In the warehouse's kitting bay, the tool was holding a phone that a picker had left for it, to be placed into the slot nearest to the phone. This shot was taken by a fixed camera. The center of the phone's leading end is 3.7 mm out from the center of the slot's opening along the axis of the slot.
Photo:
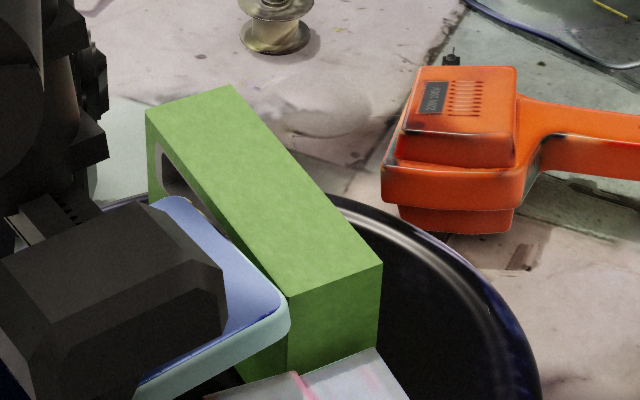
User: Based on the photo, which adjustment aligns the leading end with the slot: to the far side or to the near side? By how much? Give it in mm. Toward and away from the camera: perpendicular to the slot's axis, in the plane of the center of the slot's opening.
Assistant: 31.6 mm to the far side

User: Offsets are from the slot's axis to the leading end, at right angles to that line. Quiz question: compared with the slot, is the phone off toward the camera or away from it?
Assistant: Toward it

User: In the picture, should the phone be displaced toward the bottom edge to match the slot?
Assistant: No

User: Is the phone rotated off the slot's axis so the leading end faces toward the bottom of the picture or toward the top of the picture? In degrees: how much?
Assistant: 8 degrees up

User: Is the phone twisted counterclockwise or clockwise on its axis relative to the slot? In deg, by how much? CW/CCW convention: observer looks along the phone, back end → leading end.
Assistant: 4 degrees counterclockwise

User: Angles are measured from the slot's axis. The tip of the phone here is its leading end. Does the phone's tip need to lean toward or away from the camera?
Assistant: It needs to lean away from the camera.

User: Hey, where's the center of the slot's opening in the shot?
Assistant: [210, 231]

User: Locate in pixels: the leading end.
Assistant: [238, 256]

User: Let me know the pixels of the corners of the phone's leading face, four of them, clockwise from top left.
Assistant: [185, 192], [290, 299], [294, 324], [190, 217]

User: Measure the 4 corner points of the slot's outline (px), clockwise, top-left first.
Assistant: [161, 148], [263, 283], [262, 321], [162, 185]

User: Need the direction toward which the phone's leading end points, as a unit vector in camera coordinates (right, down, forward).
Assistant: [0.83, -0.43, 0.36]

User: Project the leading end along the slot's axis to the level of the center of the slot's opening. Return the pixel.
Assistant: [247, 253]
